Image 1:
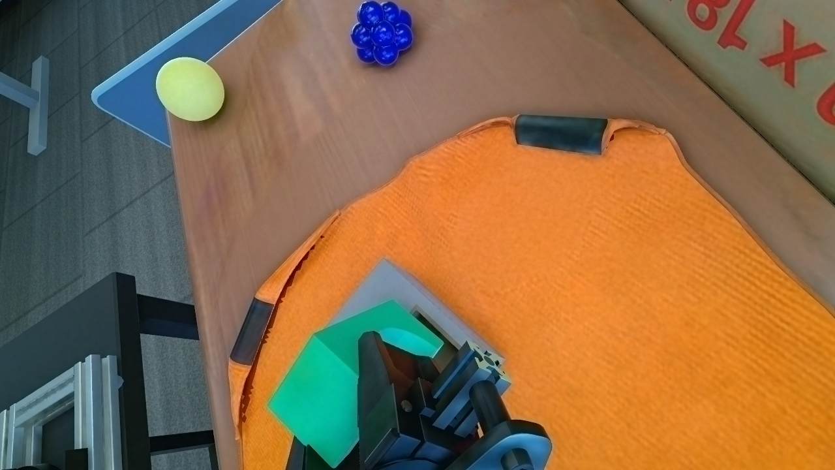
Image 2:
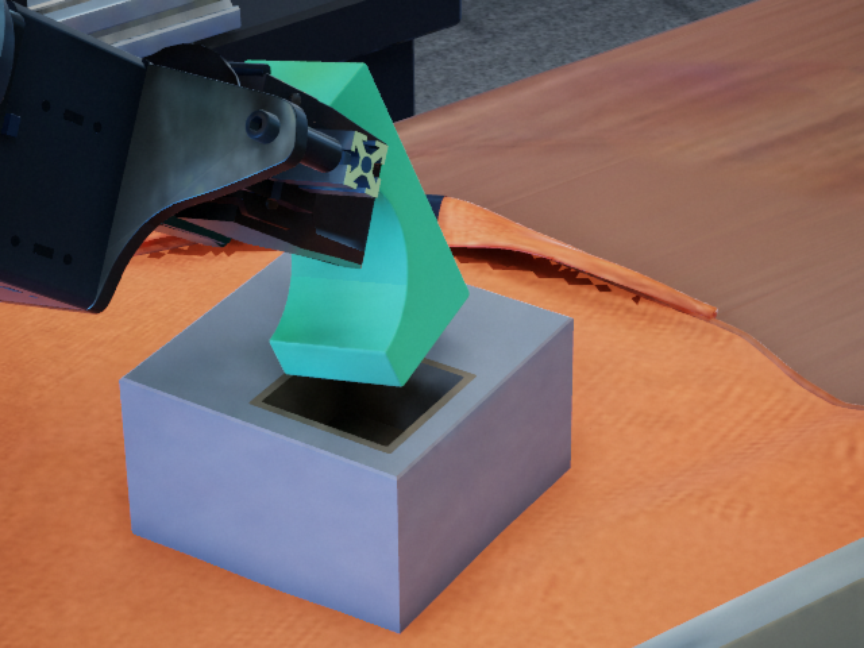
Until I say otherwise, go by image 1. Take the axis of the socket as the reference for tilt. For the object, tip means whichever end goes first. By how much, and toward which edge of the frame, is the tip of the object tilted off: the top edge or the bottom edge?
19.9° toward the top edge
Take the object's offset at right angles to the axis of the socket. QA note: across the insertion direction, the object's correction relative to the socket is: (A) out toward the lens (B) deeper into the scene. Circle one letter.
A
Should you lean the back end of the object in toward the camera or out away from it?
away
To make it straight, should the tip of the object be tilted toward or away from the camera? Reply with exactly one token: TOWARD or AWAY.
TOWARD
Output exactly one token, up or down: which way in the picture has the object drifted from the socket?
up
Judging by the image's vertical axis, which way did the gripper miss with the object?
Up
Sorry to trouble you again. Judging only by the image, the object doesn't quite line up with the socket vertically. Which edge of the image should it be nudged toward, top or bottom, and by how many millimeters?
Bottom, 3 mm
